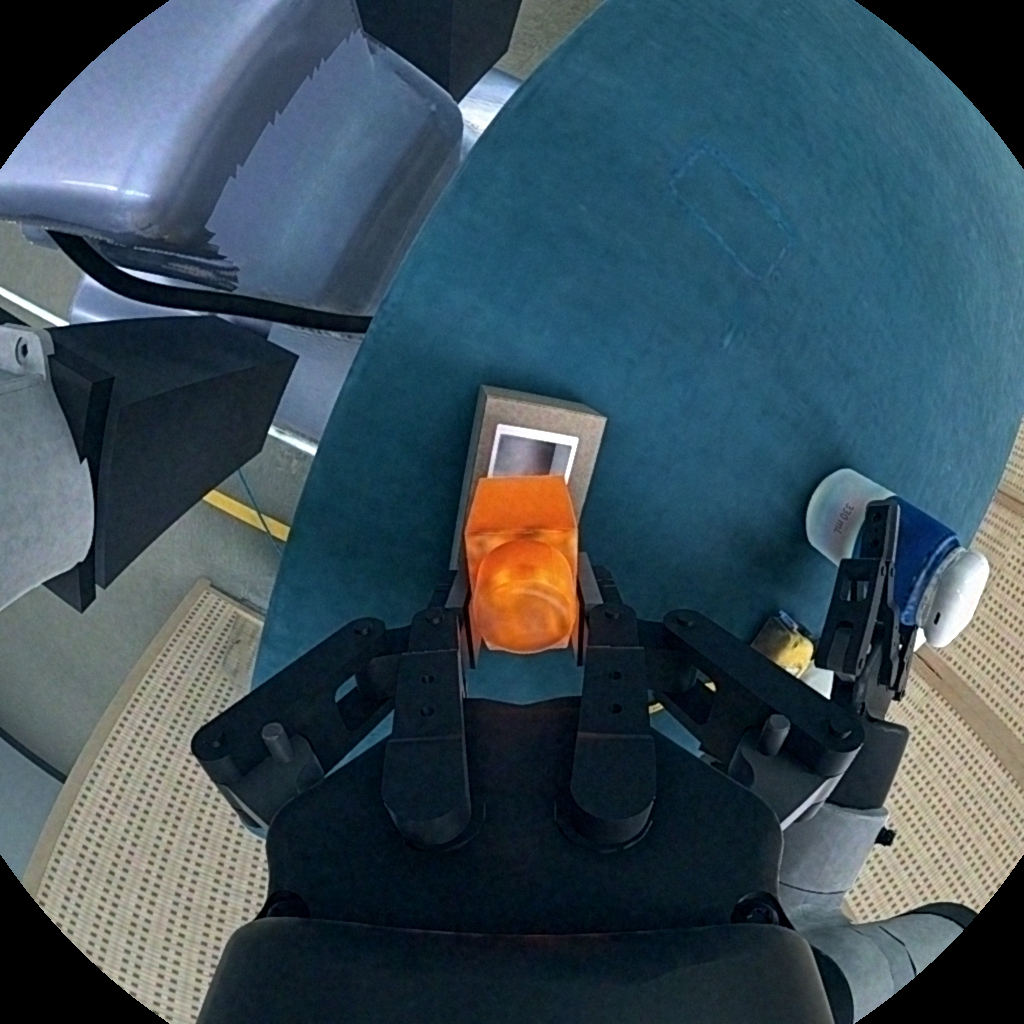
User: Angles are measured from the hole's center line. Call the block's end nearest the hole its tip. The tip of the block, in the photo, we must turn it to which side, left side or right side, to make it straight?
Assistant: left

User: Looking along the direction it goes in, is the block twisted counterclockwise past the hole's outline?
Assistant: Yes.

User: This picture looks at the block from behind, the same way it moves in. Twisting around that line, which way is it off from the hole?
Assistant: Counterclockwise.

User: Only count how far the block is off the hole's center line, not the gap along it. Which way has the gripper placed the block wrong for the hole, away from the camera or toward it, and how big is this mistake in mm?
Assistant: Away from the camera, 4.6 mm.

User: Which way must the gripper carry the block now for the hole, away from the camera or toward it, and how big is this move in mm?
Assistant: Toward the camera, 4.6 mm.

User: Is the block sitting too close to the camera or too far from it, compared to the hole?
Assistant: Too far

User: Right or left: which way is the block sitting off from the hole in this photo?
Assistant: left
